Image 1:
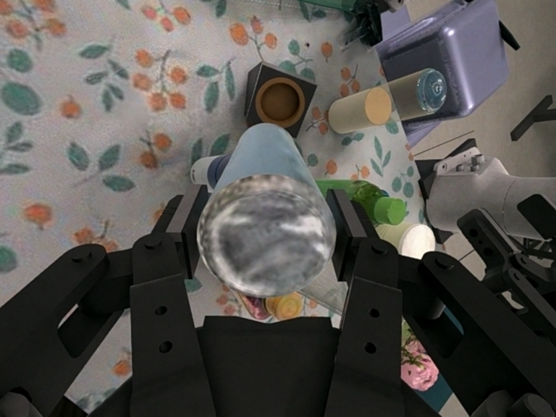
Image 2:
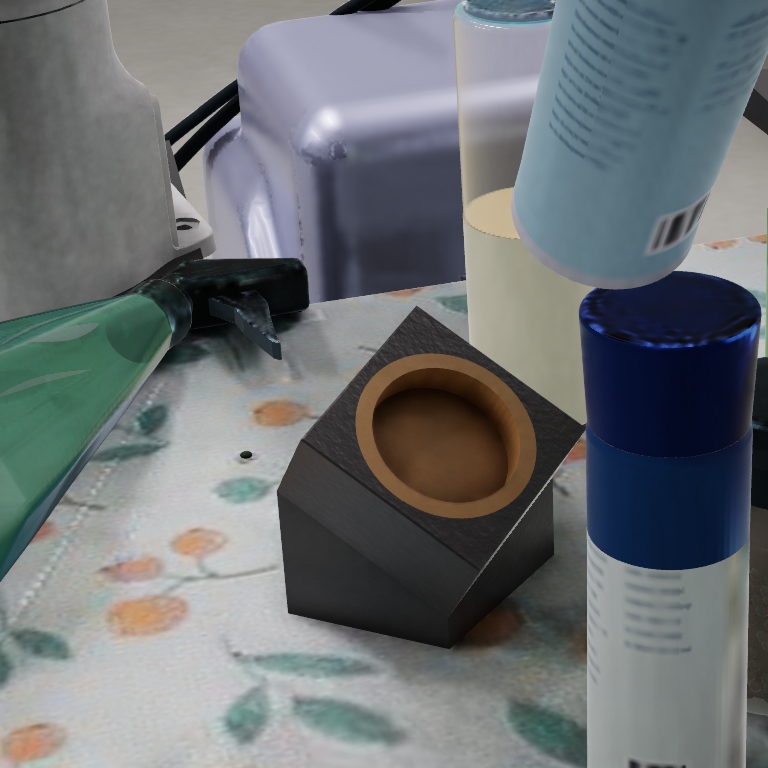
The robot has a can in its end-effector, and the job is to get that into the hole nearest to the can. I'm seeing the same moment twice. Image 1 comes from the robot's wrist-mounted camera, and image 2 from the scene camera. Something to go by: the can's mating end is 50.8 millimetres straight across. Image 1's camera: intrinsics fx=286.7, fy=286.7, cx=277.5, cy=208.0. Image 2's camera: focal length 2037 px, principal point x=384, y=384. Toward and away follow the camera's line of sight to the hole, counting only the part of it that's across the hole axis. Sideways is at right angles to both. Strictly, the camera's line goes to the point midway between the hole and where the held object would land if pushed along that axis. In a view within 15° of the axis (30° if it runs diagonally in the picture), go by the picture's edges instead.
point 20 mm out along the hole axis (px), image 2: x=464, y=404
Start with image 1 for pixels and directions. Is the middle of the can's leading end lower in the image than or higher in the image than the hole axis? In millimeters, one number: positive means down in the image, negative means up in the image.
2.6
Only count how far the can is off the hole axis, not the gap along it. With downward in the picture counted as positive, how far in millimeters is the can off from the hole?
+2.6 mm
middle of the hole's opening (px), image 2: x=446, y=434
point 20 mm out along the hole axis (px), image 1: x=280, y=108
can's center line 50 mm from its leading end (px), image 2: x=641, y=90
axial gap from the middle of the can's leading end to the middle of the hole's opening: 155.4 mm
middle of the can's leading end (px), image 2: x=603, y=215
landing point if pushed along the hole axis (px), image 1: x=265, y=106
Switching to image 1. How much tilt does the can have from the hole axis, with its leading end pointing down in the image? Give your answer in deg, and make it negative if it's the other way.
9
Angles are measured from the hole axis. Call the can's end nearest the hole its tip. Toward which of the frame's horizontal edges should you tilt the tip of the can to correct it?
Toward the top edge
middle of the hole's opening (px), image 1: x=280, y=104
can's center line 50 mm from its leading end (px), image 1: x=266, y=170
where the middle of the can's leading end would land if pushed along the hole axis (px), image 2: x=441, y=482
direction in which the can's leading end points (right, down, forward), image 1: [-0.04, -0.41, 0.91]
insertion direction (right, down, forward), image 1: [-0.04, -0.56, 0.83]
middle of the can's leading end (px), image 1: x=266, y=153
